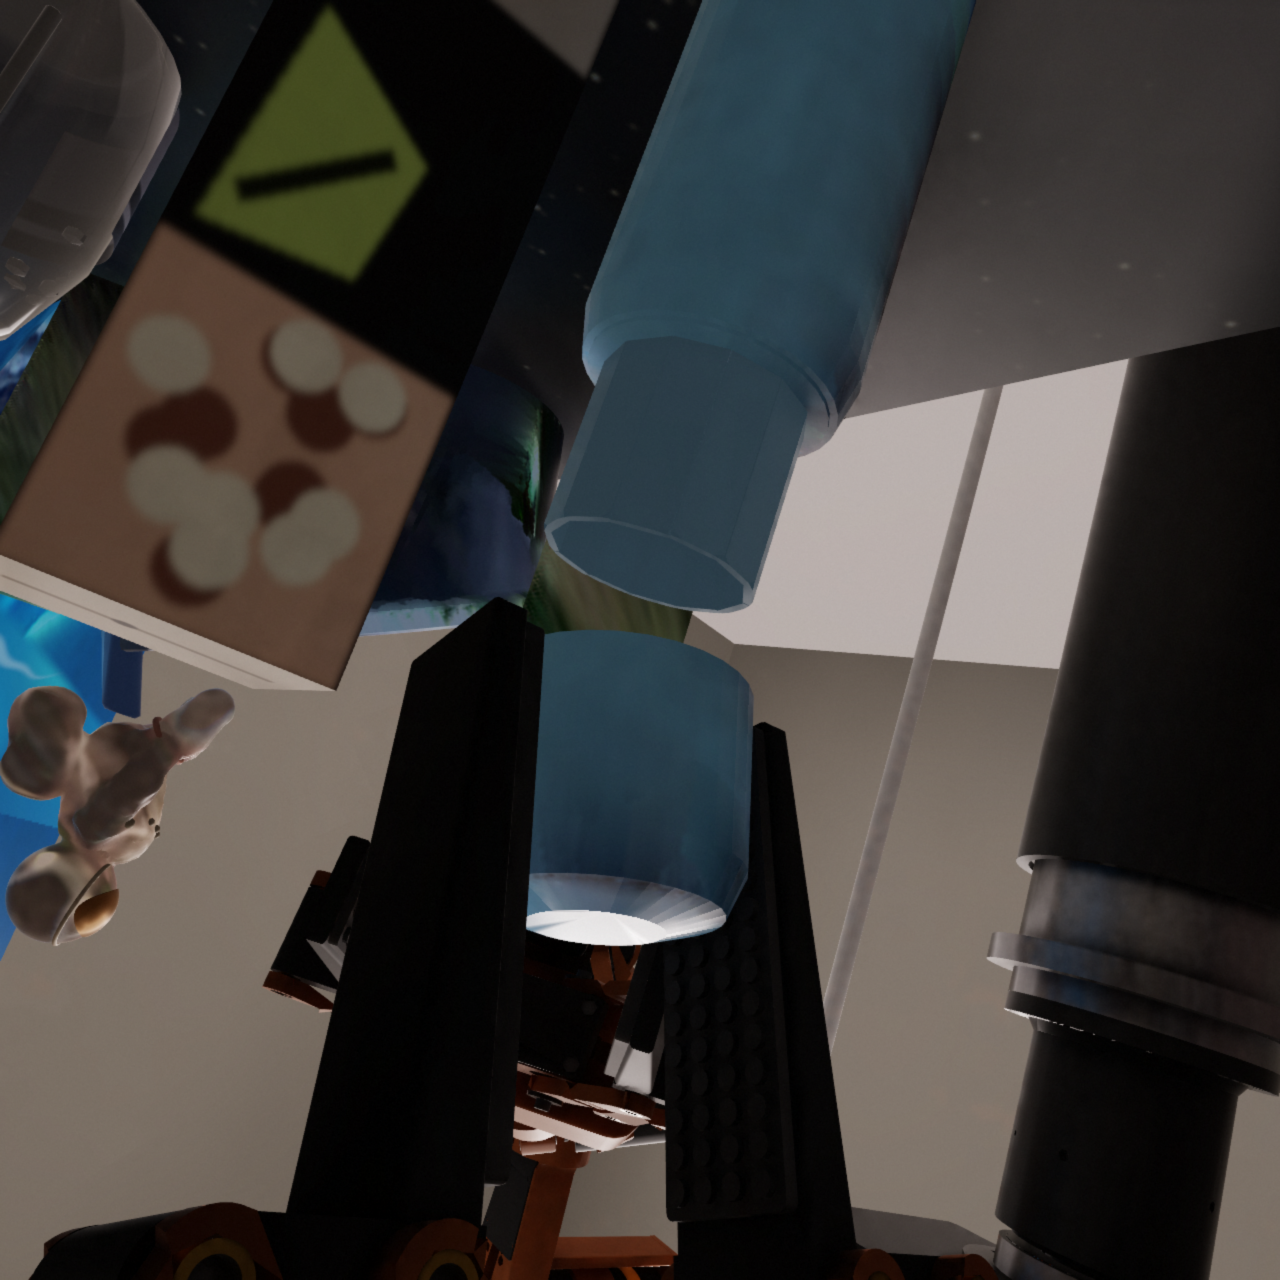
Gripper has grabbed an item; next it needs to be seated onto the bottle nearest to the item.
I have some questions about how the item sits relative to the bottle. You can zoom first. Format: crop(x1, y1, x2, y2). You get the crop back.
crop(290, 320, 1040, 1070)
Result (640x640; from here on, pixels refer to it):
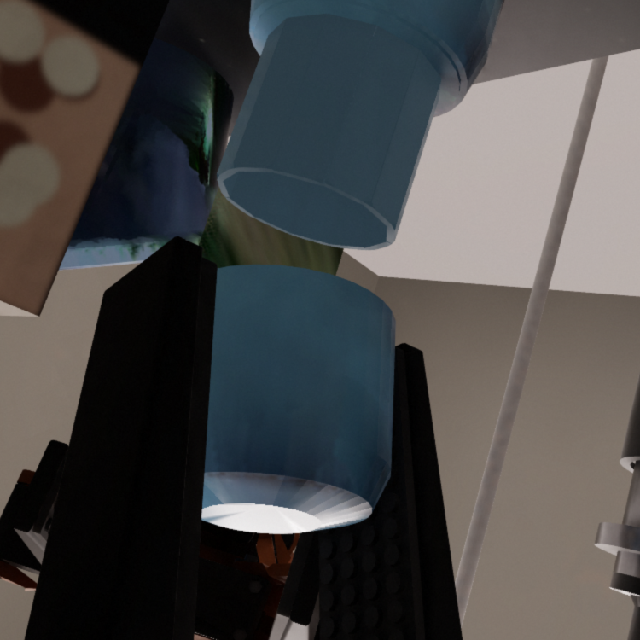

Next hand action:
Tilt the item's back end 12° to the left and 15° away from the viewer, pivoting on its leading end. Move the item 1.7 mm to the left and 1.8 mm away from the viewer. Then push it straight on.

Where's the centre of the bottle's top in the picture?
[305, 212]

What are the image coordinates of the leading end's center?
[278, 321]

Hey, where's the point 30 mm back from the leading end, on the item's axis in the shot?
[261, 502]

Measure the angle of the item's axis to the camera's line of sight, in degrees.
65°

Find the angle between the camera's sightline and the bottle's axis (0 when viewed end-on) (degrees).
72°

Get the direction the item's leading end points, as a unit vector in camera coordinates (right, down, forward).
[0.07, -0.87, 0.48]

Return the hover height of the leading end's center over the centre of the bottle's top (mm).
20.2 mm

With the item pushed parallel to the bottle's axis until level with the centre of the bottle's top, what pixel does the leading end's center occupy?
[315, 212]

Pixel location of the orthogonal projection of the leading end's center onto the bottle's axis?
[268, 320]

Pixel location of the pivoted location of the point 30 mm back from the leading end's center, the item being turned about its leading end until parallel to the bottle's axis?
[218, 499]
